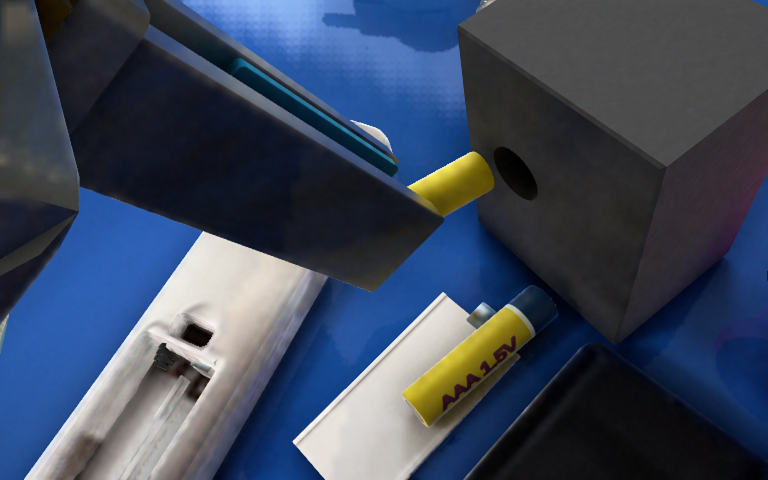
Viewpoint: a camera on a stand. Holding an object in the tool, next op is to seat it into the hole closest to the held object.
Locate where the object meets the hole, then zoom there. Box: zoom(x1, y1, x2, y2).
zoom(380, 70, 580, 270)
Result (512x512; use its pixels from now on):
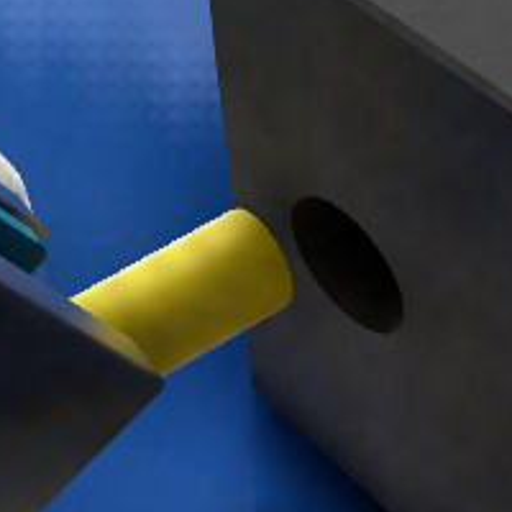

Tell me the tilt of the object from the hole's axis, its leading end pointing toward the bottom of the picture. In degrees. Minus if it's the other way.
6

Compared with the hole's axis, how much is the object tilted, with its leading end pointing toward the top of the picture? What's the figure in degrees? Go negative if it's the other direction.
-6

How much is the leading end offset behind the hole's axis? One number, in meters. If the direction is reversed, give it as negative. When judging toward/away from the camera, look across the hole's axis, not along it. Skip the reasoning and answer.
0.005

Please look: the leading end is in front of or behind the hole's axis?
Behind

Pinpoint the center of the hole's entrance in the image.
[346, 265]

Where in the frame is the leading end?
[263, 256]

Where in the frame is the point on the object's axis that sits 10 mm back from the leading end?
[173, 306]

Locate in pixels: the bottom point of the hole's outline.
[394, 332]

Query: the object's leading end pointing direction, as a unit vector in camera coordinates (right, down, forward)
[0.86, -0.48, 0.19]

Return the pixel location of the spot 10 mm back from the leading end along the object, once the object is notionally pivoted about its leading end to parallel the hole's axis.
[179, 316]
